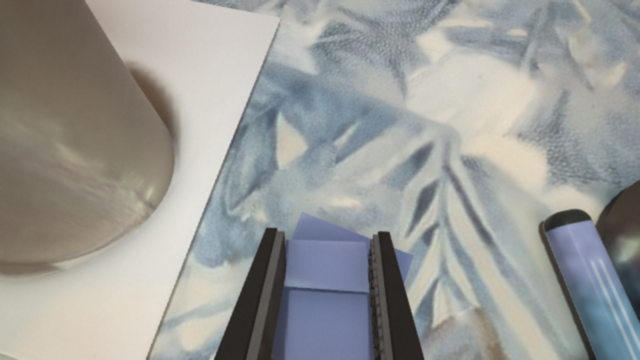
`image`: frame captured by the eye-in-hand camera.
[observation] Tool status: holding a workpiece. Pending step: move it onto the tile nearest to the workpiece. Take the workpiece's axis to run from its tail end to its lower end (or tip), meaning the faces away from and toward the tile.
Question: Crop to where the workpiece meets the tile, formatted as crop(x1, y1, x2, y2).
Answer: crop(150, 40, 470, 360)
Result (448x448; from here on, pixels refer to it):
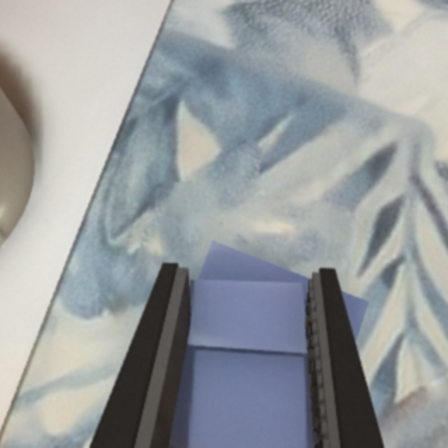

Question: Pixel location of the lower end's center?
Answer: [248, 316]

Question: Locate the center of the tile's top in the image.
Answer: [257, 361]

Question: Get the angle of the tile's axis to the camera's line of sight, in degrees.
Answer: 3.7

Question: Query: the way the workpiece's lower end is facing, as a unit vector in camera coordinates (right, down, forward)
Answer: [0.04, 0.33, 0.94]

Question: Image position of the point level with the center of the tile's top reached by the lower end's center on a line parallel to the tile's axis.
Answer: [249, 321]

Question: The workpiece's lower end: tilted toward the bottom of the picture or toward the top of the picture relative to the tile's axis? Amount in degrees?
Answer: Hard to tell from this view: somewhere between 9.0° up and 24.0° down. I'd look again from closer, or from another side.

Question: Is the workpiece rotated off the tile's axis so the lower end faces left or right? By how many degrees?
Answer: Can't tell exactly from this view: somewhere between 29.0° left and 6.0° right. I'd look again from closer, or from another side.

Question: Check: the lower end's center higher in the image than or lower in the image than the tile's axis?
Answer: Higher

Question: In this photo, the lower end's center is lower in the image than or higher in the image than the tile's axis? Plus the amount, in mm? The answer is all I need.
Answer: 12.3 mm higher
